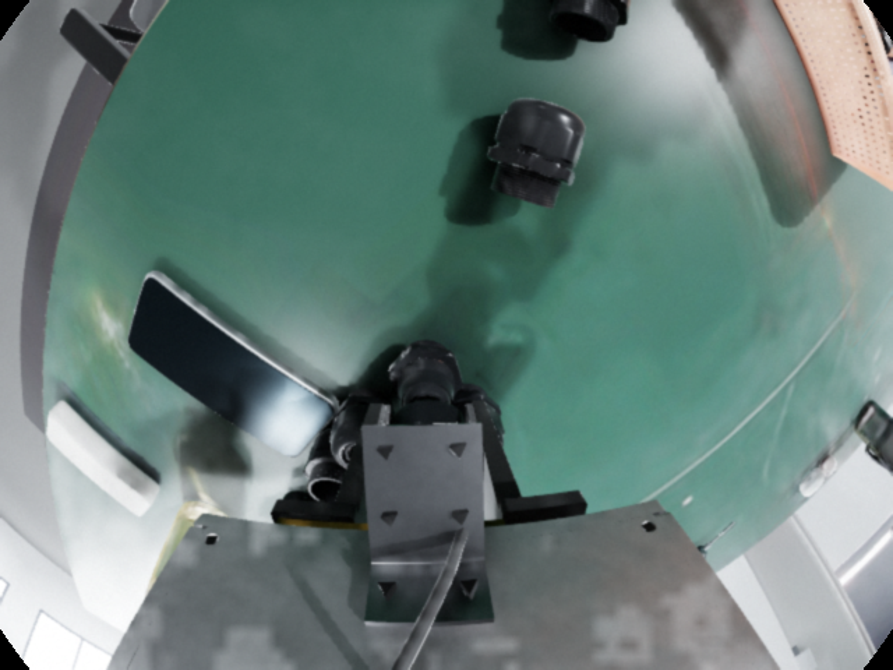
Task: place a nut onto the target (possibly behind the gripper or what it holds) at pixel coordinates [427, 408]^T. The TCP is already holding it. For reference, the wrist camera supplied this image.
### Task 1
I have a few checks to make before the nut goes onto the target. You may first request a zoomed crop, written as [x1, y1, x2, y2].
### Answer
[340, 360, 480, 500]
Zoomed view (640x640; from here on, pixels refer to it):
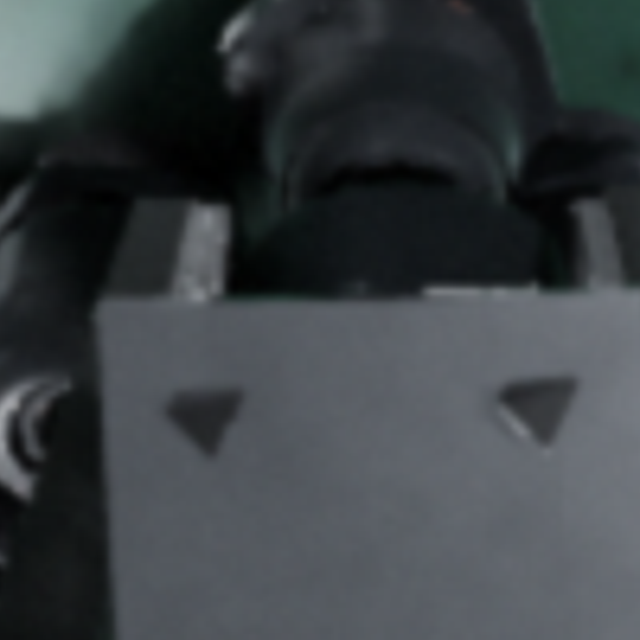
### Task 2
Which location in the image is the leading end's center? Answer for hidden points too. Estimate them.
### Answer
x=400, y=297
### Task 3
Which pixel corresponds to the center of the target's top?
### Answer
x=397, y=220
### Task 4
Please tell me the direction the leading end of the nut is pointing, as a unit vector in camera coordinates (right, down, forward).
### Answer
[-0.07, -0.57, 0.82]
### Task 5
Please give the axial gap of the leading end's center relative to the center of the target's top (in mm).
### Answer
7 mm
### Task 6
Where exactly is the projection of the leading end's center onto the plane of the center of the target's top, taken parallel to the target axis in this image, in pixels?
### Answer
x=398, y=255
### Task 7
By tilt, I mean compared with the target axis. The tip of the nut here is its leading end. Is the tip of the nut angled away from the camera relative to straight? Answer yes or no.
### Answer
no
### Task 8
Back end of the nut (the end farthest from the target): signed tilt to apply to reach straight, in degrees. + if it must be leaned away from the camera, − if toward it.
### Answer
-6°
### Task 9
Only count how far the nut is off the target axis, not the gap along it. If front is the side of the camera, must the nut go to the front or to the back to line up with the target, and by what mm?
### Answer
To the front, 5 mm.
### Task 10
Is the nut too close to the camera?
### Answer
No.
